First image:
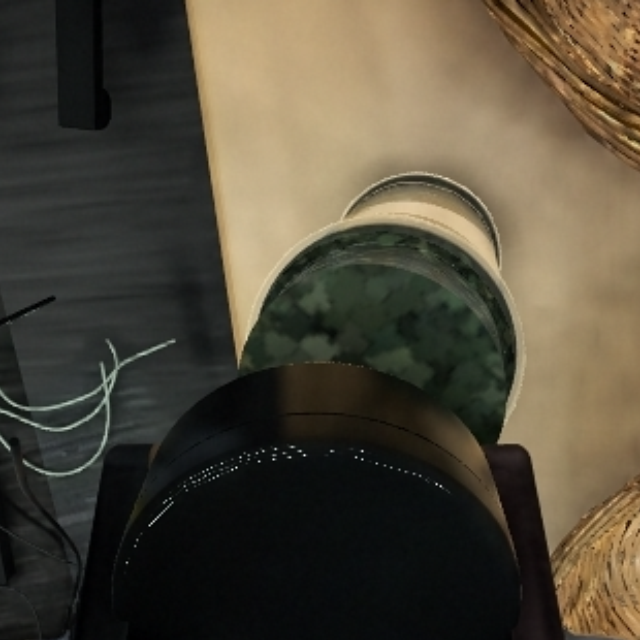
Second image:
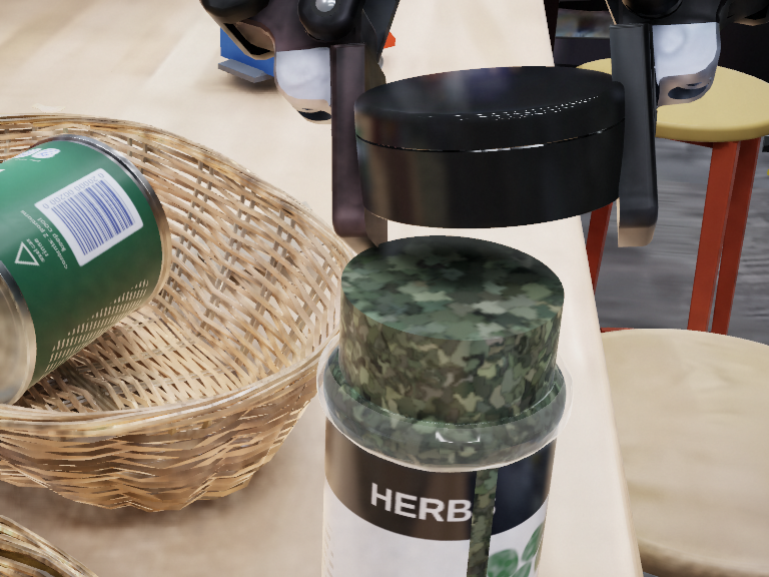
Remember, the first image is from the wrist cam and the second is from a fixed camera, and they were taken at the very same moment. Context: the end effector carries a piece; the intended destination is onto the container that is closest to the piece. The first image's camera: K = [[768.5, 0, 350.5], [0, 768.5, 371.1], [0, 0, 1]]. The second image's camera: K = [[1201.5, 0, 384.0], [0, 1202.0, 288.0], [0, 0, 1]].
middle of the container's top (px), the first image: (368, 398)
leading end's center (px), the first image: (321, 517)
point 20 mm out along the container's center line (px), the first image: (350, 452)
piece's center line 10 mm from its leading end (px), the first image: (319, 564)
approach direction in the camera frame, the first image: [0.14, -0.32, 0.94]
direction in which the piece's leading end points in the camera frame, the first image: [-0.01, -0.45, 0.90]
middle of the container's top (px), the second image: (452, 283)
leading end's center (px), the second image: (492, 191)
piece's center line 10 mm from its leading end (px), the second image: (490, 139)
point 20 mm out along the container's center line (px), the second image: (460, 183)
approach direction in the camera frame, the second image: [-0.05, 0.88, 0.47]
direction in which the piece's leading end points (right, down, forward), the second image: [0.08, 0.94, 0.33]
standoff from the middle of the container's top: 14 mm
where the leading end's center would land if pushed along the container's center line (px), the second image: (486, 255)
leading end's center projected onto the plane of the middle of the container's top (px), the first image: (336, 475)
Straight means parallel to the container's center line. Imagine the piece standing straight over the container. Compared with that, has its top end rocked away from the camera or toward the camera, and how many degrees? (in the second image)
Away from the camera, 8 degrees.
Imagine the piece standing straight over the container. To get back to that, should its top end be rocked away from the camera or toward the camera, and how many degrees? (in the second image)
Toward the camera, 8 degrees.
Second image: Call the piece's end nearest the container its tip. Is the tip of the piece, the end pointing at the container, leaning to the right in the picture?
Yes
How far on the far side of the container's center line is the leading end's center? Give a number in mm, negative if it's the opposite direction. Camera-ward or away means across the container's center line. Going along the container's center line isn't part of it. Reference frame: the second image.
13
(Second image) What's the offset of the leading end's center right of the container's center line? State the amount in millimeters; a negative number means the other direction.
6
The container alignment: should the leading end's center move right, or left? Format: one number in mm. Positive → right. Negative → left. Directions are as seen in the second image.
-6
